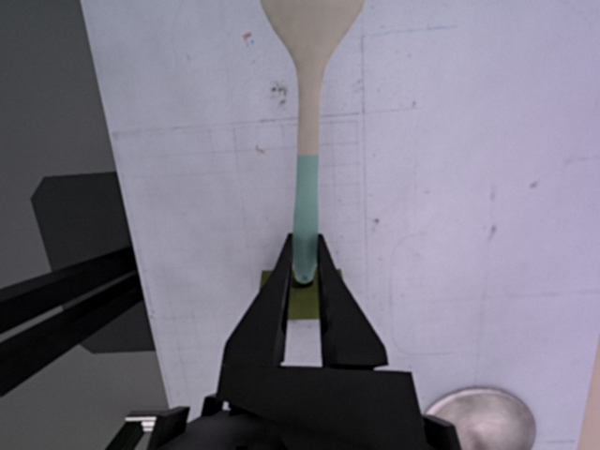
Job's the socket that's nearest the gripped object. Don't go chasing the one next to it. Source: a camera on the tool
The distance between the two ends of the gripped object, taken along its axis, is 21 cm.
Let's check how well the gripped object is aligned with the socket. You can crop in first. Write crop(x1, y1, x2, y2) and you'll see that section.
crop(250, 190, 360, 300)
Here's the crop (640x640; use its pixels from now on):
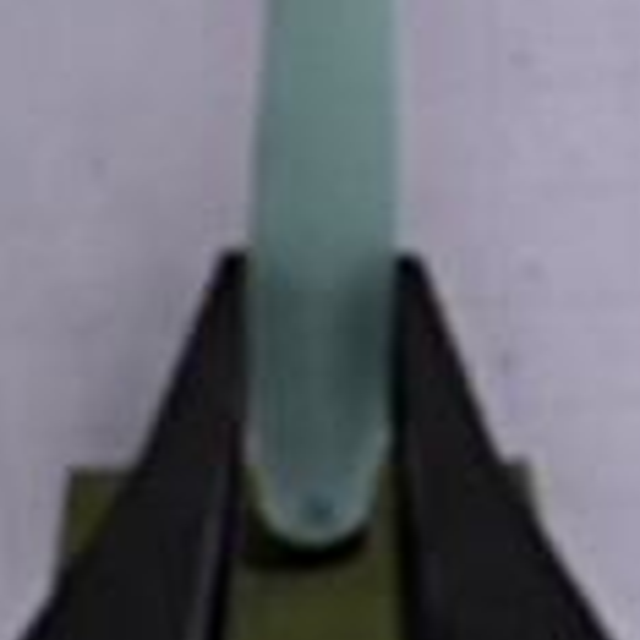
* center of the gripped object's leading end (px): (313, 535)
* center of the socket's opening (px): (291, 538)
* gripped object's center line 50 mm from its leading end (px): (321, 272)
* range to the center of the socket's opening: 18.4 cm
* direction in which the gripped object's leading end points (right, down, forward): [-0.01, 0.79, 0.61]
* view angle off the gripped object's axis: 36.5°
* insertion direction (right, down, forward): [-0.01, 0.81, 0.59]
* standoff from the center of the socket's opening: 6.8 mm
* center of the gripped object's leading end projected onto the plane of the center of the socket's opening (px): (312, 565)
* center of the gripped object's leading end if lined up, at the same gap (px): (291, 509)
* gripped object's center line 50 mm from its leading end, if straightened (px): (324, 265)
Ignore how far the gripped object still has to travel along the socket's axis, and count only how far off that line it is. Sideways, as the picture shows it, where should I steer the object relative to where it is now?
Further left
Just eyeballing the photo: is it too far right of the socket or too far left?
It's too far right.
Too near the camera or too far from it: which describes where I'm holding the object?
Too near the camera.
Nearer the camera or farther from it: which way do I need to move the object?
Farther from it.
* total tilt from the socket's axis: 1.5°
